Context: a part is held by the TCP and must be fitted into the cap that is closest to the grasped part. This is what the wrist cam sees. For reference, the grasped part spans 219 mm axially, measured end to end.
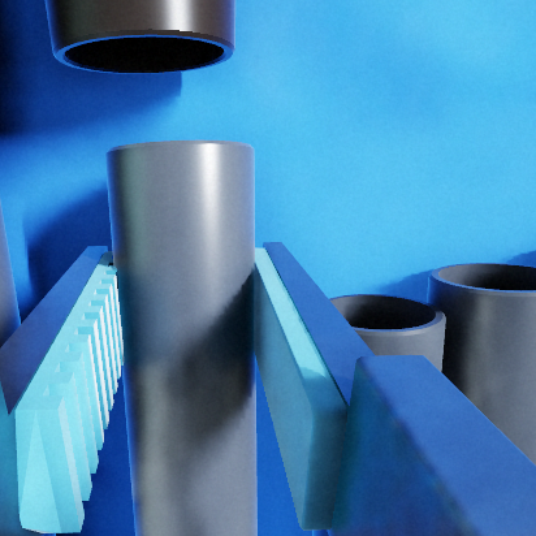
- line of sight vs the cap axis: 78 deg
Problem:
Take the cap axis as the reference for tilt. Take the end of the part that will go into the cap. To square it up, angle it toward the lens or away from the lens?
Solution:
Toward the lens
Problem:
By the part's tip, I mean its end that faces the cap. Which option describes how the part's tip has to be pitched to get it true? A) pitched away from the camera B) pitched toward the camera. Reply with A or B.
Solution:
B
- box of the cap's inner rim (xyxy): [64, 34, 224, 72]
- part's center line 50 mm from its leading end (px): (191, 419)
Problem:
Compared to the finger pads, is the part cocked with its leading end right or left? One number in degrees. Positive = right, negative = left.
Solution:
-1
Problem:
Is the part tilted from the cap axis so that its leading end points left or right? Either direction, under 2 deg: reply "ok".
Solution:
ok
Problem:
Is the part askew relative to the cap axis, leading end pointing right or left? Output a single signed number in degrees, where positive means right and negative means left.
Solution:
1
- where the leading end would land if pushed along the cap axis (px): (175, 52)
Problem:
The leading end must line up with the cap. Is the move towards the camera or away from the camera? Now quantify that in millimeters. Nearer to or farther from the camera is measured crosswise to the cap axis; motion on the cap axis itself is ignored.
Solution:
away, 2.1 mm
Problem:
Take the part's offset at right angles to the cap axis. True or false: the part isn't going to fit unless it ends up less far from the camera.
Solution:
False
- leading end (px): (179, 149)
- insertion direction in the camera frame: [-0.04, -0.96, -0.29]
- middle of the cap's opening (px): (146, 56)
